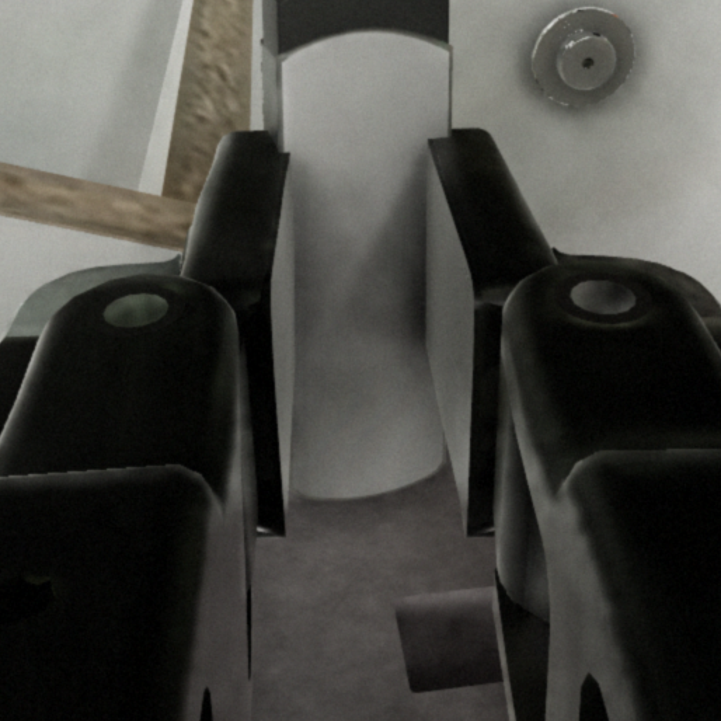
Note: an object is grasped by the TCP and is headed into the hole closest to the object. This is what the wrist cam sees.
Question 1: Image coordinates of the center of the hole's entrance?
(494, 632)
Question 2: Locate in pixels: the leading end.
(359, 475)
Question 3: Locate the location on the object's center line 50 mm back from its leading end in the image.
(354, 25)
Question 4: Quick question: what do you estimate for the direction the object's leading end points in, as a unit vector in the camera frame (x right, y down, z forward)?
[0.00, 0.96, 0.29]
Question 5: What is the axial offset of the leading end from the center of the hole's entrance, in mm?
9 mm
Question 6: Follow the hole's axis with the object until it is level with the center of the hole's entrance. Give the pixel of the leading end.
(358, 536)
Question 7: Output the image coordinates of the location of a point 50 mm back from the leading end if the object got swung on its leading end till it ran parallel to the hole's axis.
(362, 51)
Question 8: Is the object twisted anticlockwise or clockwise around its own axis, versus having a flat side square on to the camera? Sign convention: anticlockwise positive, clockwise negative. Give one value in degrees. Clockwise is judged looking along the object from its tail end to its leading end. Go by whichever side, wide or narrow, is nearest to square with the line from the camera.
+14.4
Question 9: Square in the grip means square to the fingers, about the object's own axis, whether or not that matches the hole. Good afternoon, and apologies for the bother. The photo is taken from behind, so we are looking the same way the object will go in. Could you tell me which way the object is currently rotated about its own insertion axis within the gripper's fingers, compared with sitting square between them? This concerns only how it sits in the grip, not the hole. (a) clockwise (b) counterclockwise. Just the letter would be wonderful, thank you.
b
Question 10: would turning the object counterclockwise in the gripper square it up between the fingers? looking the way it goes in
no
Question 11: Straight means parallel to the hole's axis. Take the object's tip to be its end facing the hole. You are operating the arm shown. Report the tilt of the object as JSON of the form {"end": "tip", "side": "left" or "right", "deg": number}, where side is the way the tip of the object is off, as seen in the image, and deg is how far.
{"end": "tip", "side": "right", "deg": 1.7}
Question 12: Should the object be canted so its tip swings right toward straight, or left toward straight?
Left
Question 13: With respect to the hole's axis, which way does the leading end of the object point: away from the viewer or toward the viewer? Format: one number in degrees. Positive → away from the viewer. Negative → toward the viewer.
-9.8
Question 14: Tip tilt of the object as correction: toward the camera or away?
As correction, the tip should be tilted 9.8° away from the camera.
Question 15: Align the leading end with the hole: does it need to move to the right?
yes
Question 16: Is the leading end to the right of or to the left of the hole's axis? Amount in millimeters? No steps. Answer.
left, 15 mm
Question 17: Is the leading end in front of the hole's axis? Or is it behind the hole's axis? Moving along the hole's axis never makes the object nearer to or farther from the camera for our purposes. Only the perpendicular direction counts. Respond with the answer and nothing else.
behind
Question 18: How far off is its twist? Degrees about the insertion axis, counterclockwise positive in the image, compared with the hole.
+7.2
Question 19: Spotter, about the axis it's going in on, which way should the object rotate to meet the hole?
Clockwise
